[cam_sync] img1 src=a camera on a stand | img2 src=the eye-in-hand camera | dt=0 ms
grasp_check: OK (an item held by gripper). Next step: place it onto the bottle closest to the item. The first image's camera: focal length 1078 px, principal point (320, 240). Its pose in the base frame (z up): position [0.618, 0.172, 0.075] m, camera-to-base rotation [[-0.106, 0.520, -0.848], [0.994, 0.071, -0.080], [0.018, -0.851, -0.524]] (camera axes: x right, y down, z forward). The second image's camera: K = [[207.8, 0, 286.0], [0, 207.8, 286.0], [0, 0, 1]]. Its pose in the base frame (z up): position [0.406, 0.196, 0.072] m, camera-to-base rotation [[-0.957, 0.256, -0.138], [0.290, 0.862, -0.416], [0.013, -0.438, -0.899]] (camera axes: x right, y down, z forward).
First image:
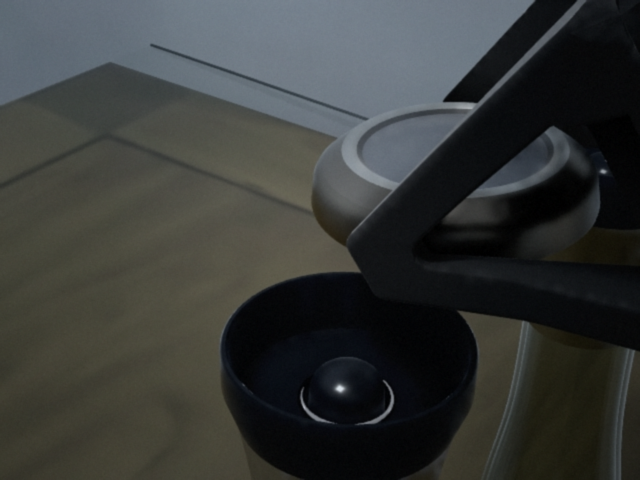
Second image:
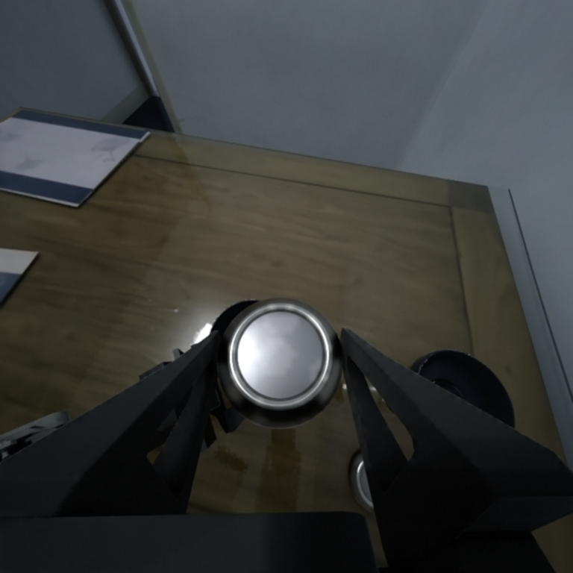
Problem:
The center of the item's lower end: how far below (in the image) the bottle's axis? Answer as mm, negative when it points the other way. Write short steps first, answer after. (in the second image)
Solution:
Leading end at (280, 355), bottle at (250, 338)
Gap along the axis ≈ 30.4 mm
Pushed straight on, it lands at (281, 362)
Its miss has a component of 23.9 px toward the bottom of the picture
Scale that way ≈ 1.52 px/mm
Offset = 23.9 / 1.52 = 15.7 mm
=> +15.7
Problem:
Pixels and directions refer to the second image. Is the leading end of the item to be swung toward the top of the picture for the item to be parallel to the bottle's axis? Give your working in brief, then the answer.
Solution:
Leading end at (280, 355)
10 mm back along its center line: (280, 351)
If it were straight, that would be at (280, 353)
The difference has a component of 1.7 px toward the top of the picture
At about 2.13 px/mm, that's 1.7 / 2.13 = 0.8 mm
Its upper end leans asin(0.8 / 10) = 5° that way, so its leading end points toward the bottom of the picture
=> Yes
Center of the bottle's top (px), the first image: (349, 341)
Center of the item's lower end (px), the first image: (453, 198)
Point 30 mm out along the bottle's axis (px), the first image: (353, 229)
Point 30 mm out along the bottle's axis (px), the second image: (242, 326)
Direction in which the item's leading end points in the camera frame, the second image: [-0.02, 0.51, 0.86]
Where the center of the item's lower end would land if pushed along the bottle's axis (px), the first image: (442, 308)
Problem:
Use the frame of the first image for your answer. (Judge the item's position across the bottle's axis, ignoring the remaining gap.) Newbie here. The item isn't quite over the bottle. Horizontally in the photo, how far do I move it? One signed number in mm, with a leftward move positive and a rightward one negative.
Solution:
+21.3 mm
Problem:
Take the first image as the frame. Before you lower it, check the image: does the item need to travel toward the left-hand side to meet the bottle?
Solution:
Yes
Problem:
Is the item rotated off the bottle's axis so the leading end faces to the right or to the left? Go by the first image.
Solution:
Right
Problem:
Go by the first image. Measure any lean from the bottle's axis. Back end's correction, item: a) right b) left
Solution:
a
